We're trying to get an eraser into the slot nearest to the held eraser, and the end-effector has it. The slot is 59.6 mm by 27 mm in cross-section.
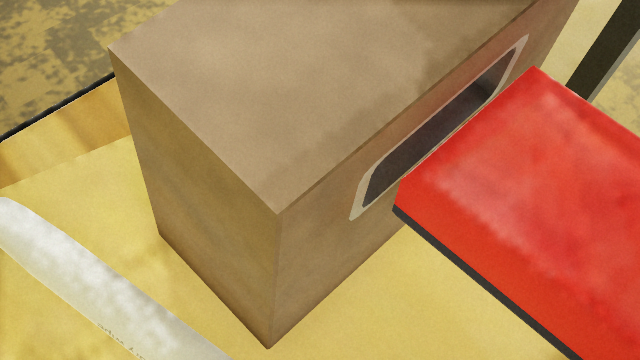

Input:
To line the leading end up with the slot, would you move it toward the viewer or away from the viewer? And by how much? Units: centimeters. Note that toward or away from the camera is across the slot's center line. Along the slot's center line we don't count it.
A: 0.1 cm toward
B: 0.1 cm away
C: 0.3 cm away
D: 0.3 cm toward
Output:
D

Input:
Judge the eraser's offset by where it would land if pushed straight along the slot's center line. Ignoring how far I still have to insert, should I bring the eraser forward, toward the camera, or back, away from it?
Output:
I should bring it forward.

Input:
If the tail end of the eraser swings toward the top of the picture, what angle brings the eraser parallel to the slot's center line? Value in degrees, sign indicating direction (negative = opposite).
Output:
-4

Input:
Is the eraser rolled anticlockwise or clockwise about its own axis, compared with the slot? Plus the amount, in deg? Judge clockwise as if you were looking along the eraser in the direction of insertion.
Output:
3 degrees clockwise

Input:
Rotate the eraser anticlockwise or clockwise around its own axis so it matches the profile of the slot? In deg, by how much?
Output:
3 degrees anticlockwise

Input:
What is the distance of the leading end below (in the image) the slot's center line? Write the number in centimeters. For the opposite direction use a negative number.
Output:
-0.2

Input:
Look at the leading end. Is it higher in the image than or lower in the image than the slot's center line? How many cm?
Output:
0.2 cm higher

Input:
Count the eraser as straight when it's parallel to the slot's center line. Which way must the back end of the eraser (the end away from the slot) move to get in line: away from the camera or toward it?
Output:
Away from the camera

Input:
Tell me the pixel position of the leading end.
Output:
x=461, y=136

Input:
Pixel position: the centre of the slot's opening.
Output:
x=439, y=127

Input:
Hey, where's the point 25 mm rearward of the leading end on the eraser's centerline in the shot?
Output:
x=534, y=190

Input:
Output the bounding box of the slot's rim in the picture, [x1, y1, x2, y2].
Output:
[359, 41, 520, 212]

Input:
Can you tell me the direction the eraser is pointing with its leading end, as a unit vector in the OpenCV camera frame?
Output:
[-0.72, -0.61, 0.33]

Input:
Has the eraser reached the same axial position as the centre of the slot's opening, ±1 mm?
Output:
no

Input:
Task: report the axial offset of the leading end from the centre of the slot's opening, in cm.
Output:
0.6

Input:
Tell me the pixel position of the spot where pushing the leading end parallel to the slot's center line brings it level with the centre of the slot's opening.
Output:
x=446, y=123

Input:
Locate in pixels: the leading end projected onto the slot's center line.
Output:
x=455, y=140

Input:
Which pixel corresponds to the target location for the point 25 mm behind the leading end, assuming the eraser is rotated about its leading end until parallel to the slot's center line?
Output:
x=530, y=195
